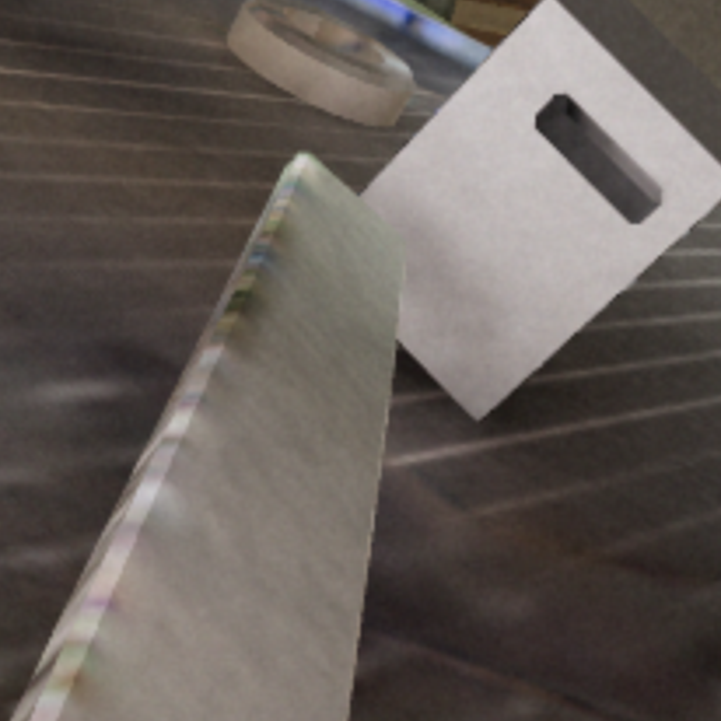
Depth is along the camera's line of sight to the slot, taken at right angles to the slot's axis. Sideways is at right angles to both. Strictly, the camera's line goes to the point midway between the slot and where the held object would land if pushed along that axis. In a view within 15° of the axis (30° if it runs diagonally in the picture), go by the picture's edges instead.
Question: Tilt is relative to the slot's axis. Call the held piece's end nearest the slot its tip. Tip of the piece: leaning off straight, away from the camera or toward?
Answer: Away
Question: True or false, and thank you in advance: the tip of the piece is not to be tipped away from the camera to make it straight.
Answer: True
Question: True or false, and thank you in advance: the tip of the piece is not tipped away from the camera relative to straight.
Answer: False
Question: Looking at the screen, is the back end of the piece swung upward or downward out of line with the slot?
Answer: downward
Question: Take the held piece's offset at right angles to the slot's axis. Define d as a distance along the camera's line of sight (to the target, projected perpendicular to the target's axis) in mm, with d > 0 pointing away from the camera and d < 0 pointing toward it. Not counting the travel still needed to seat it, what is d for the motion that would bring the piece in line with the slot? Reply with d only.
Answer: -27.9
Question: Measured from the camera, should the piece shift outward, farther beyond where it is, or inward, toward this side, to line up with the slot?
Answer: Inward
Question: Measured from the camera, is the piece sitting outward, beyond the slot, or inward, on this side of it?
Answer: Outward
